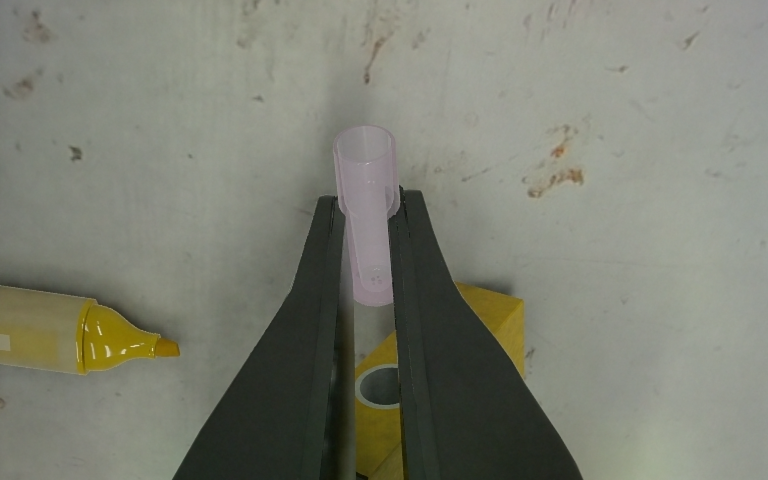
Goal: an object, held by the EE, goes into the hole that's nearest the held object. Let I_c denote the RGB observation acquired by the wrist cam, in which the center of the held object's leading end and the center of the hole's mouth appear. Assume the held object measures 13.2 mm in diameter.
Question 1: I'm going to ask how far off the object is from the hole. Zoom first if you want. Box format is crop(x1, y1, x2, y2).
crop(190, 90, 580, 480)
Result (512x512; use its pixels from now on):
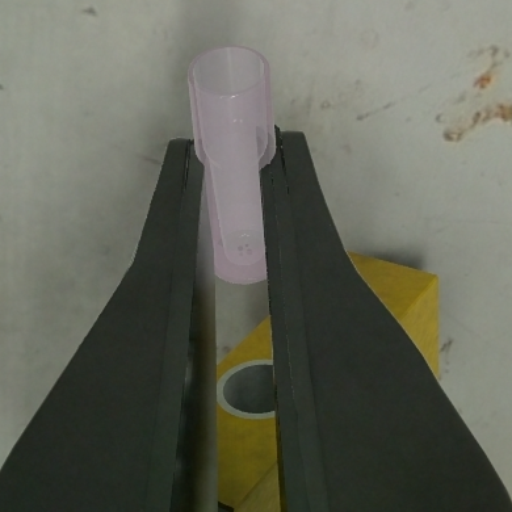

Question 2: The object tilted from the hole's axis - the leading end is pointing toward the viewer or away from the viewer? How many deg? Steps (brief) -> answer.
If it were straight, the object would be seen about 58° from end-on
It's seen about 41° from end-on
Its tail end leans 58 - 41 = 17° toward the viewer, so its leading end points away from the viewer
So: 17° away

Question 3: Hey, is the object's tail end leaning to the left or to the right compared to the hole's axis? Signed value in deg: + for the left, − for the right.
-1
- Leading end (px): (245, 254)
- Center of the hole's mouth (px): (260, 388)
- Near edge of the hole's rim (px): (263, 413)
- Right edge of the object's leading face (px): (283, 250)
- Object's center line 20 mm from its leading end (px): (237, 170)
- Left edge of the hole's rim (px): (222, 392)
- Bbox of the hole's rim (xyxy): [223, 364, 297, 413]
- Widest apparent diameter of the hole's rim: 76 px
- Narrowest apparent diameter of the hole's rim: 49 px
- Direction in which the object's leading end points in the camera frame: [0.05, 0.69, 0.72]
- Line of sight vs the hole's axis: 51°
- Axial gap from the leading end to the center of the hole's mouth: 28.9 mm
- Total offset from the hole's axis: 0.1 mm
